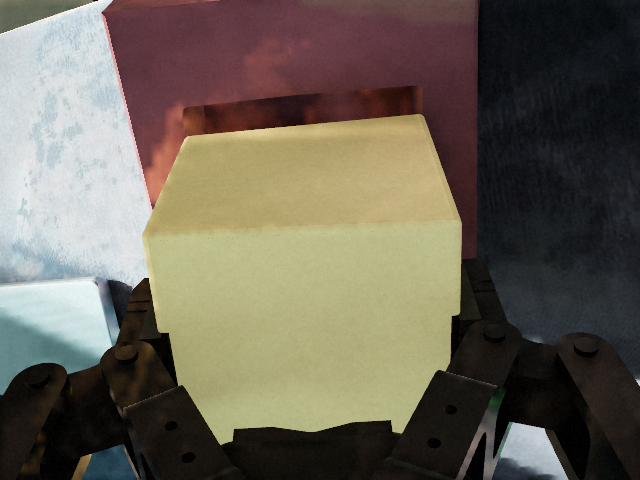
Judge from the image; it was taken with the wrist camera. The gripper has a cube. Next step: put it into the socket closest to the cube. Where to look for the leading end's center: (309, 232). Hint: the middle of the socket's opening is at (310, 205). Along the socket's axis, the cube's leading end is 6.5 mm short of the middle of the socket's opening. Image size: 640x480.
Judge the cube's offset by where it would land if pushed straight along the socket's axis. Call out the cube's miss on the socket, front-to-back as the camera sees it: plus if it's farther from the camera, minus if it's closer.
+6.3 mm

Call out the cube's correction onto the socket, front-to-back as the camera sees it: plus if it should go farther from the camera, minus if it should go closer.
-6.3 mm

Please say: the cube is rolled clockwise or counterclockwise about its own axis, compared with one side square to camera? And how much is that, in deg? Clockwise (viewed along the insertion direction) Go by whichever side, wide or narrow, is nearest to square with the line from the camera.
counterclockwise, 4°

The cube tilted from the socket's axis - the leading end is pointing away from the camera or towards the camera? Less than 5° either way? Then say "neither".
neither

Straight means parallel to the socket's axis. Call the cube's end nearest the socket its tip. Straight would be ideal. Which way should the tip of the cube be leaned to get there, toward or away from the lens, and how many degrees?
Toward the lens, 4°

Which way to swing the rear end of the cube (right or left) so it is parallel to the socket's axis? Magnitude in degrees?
left, 1°

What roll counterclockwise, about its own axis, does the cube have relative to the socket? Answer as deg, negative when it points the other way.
-1
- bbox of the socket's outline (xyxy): [173, 82, 428, 307]
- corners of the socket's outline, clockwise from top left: (173, 107), (422, 82), (428, 290), (215, 307)
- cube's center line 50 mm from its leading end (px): (311, 318)
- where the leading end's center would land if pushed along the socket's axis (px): (310, 222)
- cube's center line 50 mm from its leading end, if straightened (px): (307, 327)
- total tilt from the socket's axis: 4°
